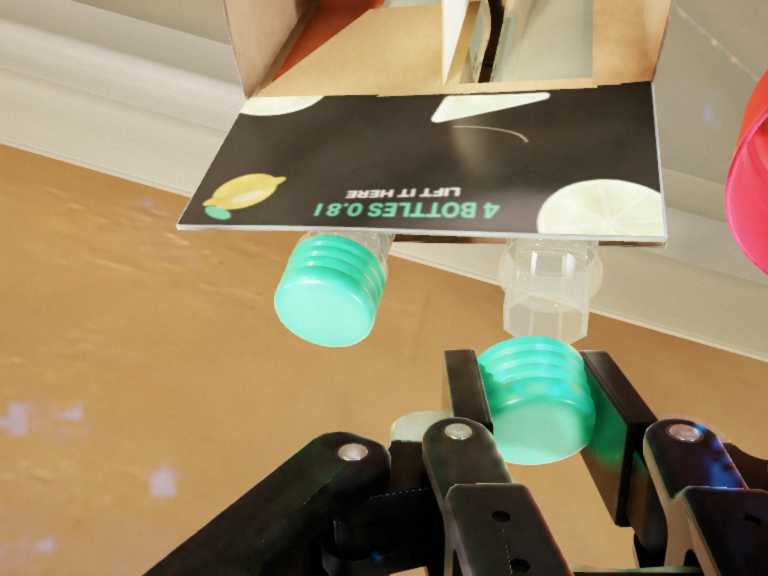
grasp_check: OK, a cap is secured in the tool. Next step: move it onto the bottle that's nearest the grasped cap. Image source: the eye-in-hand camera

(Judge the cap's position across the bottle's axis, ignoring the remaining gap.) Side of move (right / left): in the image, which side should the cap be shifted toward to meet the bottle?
Right

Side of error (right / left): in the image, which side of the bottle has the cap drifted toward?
Left

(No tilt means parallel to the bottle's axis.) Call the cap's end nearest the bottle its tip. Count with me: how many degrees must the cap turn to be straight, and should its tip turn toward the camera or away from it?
2 degrees, toward the camera.

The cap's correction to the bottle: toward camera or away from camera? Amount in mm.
Toward camera, 4.1 mm.

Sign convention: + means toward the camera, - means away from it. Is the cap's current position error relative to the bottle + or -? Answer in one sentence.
The error is -.

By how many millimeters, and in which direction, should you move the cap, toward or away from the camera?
4.1 mm toward the camera

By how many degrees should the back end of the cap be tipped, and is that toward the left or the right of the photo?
12°, toward the left.

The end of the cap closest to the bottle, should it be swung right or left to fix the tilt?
It should be swung right.
